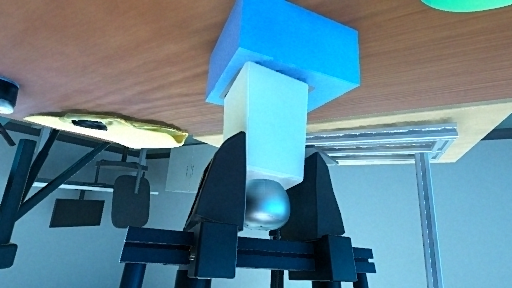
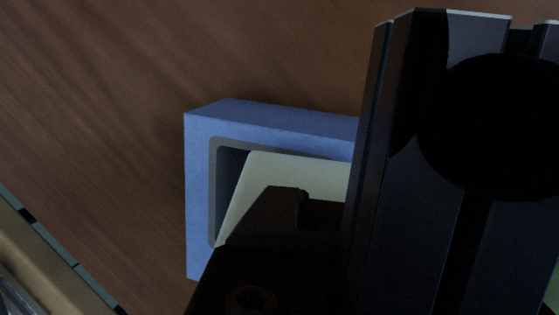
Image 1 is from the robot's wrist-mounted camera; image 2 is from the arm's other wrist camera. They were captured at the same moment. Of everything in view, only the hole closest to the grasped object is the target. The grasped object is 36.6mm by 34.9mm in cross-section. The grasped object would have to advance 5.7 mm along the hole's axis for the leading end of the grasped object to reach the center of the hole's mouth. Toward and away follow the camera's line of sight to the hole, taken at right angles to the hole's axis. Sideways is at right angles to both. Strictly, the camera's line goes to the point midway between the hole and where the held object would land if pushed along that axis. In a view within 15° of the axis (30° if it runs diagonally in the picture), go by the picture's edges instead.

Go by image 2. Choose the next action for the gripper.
Tilt the grasped object's back end 10 degrees left and 11 degrees to the far side, pivoting on its leading end. Move the grasped object 9.1 mm left and 11.1 mm to the far side. Then slide it straight in.
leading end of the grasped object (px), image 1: (264, 91)
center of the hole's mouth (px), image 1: (263, 93)
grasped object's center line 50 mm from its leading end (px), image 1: (261, 174)
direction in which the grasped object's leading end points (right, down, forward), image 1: [0.05, -0.88, 0.48]
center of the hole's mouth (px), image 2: (264, 208)
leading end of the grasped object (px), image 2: (296, 209)
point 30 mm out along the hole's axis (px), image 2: (226, 254)
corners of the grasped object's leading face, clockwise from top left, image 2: (249, 148), (359, 163), (340, 266), (239, 251)
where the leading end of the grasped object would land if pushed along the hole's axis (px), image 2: (301, 201)
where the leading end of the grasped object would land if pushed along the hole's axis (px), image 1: (264, 82)
